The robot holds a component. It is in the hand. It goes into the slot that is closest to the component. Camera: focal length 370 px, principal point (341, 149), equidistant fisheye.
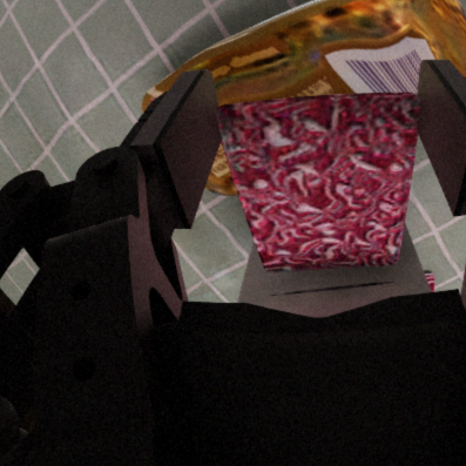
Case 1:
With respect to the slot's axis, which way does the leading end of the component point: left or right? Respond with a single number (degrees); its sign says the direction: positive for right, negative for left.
-2
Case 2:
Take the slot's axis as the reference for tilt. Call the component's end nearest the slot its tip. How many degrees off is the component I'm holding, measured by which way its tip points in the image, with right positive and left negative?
-2°
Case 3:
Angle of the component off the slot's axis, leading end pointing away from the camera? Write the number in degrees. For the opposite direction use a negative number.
21
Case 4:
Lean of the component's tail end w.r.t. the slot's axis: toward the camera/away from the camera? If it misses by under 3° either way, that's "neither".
Toward
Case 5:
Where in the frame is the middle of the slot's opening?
(334, 288)
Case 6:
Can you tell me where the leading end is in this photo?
(331, 269)
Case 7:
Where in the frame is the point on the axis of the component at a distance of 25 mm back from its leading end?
(328, 236)
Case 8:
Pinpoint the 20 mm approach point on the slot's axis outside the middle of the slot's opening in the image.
(328, 253)
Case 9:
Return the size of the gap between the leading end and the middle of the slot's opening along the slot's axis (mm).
11.3
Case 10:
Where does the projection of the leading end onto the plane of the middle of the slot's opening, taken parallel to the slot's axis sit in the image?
(334, 288)
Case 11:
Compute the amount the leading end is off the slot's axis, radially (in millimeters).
0.2
